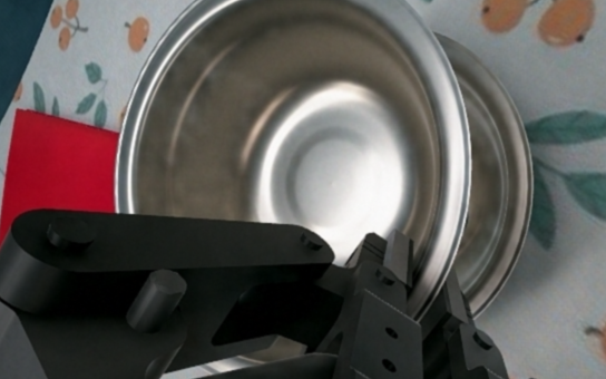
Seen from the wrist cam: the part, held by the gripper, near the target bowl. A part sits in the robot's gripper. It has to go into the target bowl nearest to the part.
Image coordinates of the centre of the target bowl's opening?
(369, 188)
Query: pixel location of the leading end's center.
(334, 183)
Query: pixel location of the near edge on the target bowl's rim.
(512, 204)
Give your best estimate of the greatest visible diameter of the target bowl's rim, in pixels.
292
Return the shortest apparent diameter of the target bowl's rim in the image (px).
247
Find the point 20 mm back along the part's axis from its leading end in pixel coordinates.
(305, 179)
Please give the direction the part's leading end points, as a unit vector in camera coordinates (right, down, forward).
[0.42, 0.04, 0.91]
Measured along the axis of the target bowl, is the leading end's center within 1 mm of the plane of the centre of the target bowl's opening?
No
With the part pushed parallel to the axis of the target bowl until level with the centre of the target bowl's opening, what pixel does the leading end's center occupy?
(357, 185)
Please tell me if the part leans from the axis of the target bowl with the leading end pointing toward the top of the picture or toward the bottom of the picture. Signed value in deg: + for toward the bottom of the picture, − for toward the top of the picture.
1
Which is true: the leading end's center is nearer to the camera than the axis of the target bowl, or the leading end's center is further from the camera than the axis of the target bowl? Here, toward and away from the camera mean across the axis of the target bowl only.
Further
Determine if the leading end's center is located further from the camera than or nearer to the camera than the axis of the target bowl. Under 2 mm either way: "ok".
Further
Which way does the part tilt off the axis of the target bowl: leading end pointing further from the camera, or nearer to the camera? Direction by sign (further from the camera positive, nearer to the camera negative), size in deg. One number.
6
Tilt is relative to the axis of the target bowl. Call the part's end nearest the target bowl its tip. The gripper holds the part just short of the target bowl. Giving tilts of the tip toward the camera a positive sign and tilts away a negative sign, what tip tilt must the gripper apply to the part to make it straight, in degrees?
+6°
